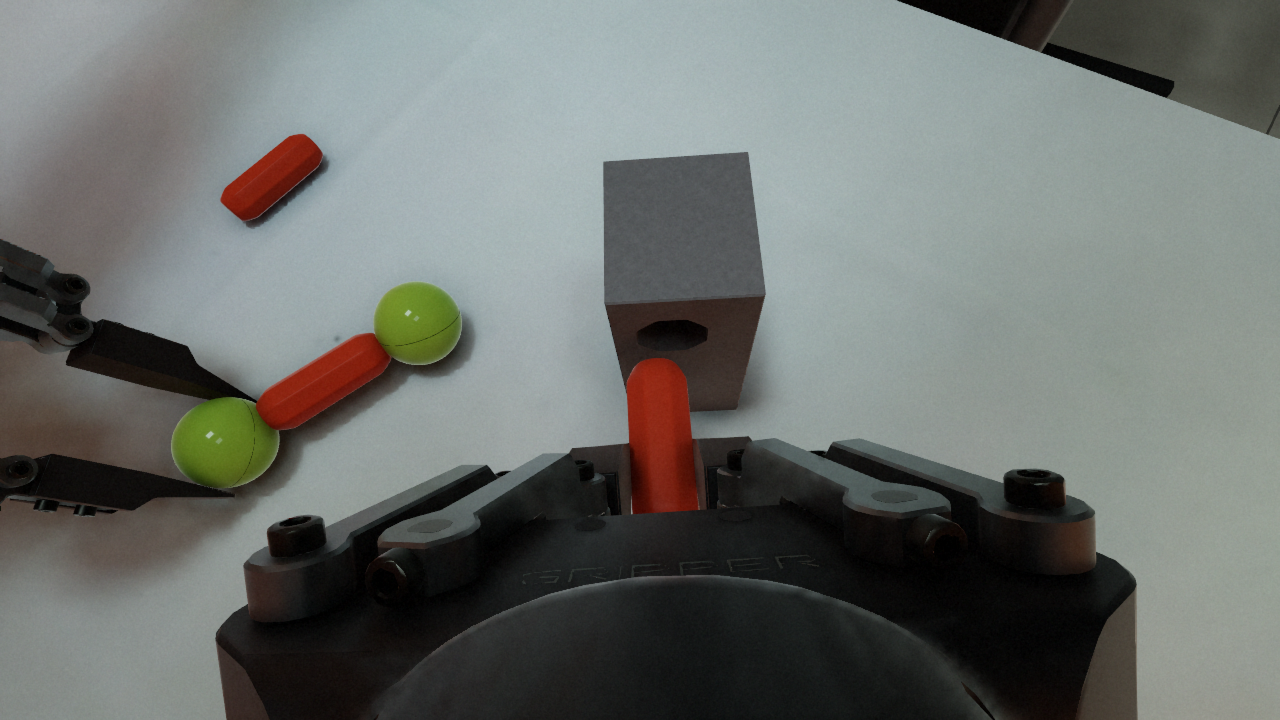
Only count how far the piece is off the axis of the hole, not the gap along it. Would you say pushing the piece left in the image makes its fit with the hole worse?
Yes
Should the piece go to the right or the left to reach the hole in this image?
The right
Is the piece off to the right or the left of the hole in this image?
The left
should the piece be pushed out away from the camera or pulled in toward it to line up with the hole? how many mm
pulled in toward the camera, 3.5 mm
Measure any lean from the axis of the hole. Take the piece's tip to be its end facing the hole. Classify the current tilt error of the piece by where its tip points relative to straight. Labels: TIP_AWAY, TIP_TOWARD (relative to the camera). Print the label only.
TIP_AWAY
